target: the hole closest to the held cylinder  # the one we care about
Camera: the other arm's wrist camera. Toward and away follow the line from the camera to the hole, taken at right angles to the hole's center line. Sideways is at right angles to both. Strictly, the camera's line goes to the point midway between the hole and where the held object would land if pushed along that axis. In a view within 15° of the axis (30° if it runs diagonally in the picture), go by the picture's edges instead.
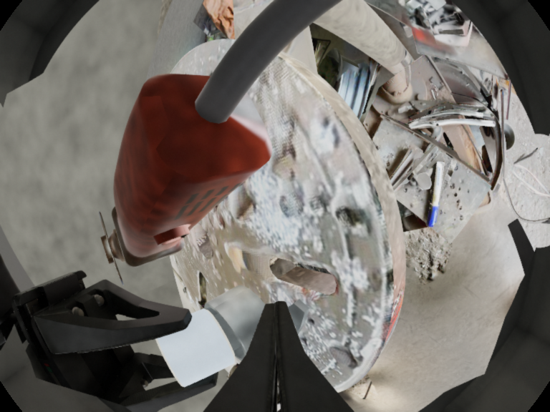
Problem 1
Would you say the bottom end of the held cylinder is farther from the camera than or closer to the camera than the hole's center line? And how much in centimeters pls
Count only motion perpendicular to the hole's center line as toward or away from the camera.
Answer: Can't tell exactly from this view: probably between 0.3 cm closer and 0.8 cm farther. I'd look again from closer, or from another side.
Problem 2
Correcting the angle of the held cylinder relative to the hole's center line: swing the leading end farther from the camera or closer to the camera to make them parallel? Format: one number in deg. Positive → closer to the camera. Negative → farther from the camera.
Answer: -2
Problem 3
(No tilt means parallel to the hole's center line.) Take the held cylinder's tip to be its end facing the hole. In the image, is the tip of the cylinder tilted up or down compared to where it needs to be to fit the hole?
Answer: down
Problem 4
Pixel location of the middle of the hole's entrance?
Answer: [224, 333]
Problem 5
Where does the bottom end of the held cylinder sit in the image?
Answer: [219, 335]
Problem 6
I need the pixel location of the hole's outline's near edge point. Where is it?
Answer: [231, 329]
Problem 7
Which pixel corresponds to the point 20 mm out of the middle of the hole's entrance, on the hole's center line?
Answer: [193, 351]
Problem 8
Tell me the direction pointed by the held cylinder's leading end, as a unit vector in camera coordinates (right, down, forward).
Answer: [0.78, -0.22, 0.59]
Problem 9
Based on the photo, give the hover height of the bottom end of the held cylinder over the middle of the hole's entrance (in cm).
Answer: 0.3 cm
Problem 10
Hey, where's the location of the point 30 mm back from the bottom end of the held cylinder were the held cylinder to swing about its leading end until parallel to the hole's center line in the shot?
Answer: [173, 362]
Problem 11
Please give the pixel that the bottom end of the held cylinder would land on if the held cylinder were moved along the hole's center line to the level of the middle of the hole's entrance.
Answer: [223, 333]
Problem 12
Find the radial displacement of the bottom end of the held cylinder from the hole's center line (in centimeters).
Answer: 0.1 cm
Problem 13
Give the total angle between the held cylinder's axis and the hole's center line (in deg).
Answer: 6°
